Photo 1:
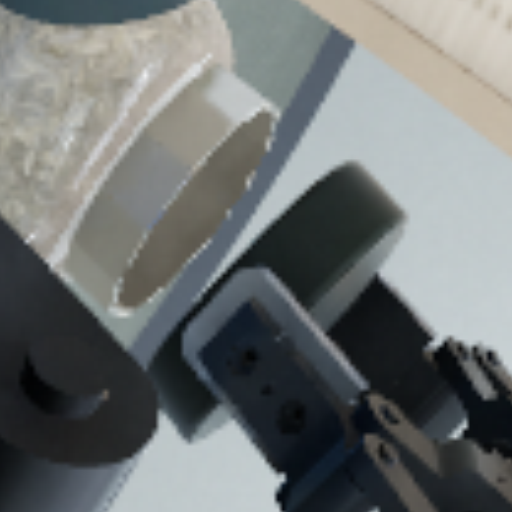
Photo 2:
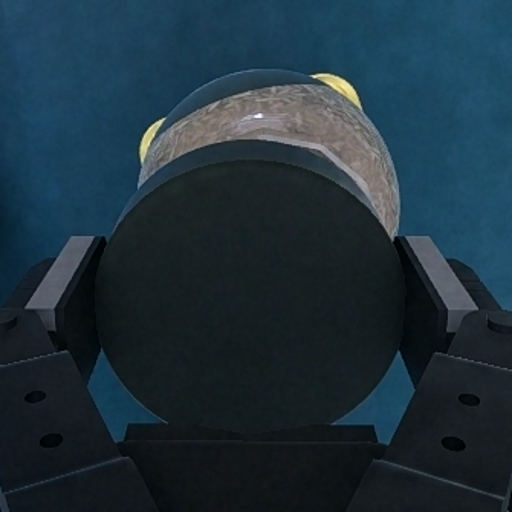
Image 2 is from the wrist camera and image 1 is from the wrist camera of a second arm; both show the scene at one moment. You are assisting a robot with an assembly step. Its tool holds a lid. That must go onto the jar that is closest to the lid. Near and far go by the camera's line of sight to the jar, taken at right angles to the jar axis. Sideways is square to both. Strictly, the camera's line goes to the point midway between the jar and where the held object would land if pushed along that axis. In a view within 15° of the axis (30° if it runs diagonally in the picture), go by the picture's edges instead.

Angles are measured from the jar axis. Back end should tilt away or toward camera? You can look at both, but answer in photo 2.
toward

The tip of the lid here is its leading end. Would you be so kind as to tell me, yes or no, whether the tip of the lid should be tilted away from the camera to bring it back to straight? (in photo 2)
Yes

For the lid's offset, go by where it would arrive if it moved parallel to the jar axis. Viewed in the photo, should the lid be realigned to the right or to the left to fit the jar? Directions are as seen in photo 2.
Right
